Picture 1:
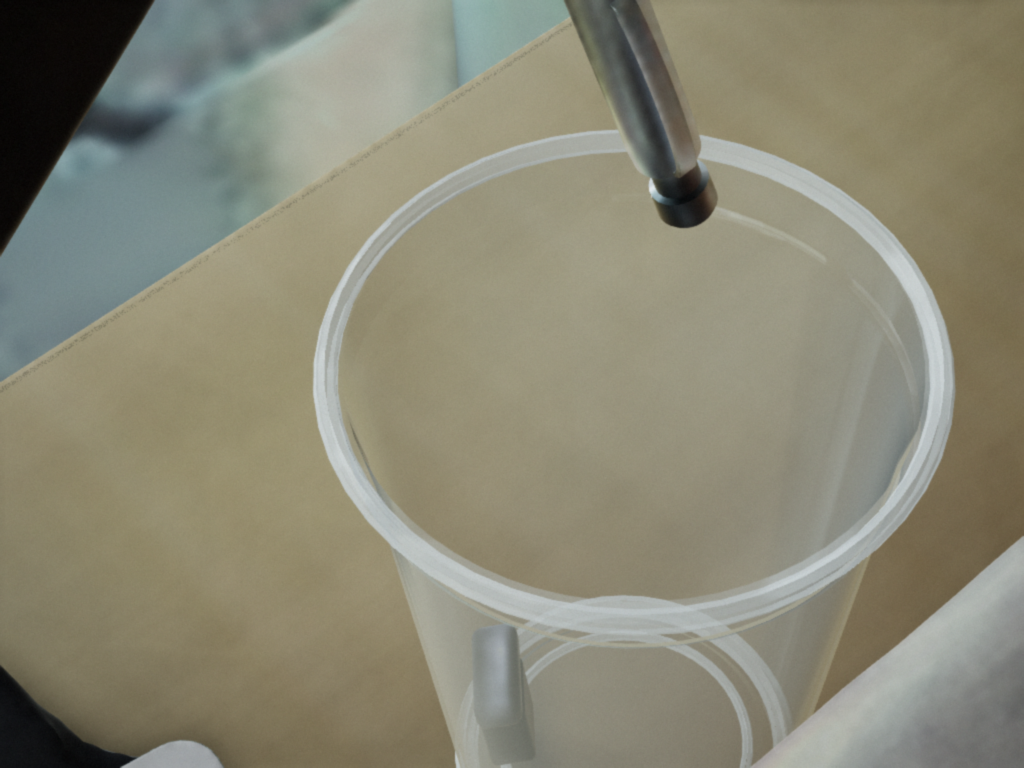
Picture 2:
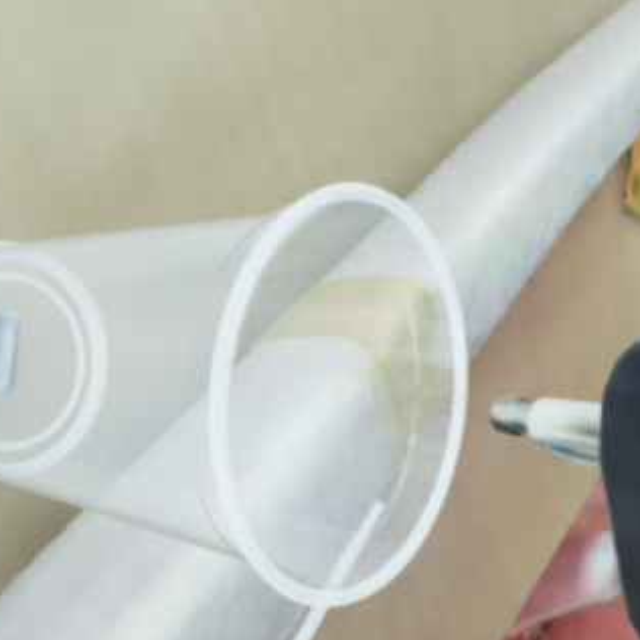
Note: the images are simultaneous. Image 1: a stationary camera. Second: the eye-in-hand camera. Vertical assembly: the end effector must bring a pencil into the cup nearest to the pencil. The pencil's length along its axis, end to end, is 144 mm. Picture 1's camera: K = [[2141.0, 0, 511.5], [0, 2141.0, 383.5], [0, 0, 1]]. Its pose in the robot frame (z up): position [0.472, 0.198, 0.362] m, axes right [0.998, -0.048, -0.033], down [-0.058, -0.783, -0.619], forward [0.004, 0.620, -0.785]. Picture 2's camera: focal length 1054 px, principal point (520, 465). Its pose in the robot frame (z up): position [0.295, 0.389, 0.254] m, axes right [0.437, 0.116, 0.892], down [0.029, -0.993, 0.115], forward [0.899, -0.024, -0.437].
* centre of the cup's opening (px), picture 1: (632, 352)
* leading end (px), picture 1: (689, 207)
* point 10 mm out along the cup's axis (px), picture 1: (633, 308)
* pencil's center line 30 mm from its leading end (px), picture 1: (629, 57)
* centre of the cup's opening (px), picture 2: (366, 399)
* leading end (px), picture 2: (501, 414)
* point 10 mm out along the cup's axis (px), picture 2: (404, 403)
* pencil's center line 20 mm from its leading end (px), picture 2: (571, 423)
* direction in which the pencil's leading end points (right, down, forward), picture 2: [-0.73, -0.13, 0.67]
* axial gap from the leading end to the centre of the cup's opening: 30 mm
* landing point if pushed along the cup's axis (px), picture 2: (384, 401)
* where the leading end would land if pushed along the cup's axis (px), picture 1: (682, 348)

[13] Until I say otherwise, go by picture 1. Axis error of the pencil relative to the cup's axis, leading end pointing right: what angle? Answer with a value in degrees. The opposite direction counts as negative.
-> 16

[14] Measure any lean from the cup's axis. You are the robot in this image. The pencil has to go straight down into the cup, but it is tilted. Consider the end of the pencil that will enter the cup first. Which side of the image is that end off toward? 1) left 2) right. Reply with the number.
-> 2

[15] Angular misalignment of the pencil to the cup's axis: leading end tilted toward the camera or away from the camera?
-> away

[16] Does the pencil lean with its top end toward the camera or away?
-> toward

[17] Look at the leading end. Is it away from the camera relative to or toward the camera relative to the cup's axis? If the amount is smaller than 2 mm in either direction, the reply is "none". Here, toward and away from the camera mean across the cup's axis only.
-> none

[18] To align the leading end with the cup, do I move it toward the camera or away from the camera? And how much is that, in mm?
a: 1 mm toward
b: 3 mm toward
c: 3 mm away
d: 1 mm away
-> a

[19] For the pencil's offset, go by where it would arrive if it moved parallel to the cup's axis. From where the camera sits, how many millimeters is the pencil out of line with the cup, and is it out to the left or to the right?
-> 7 mm, to the right

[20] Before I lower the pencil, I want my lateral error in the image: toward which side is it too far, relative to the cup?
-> The right.
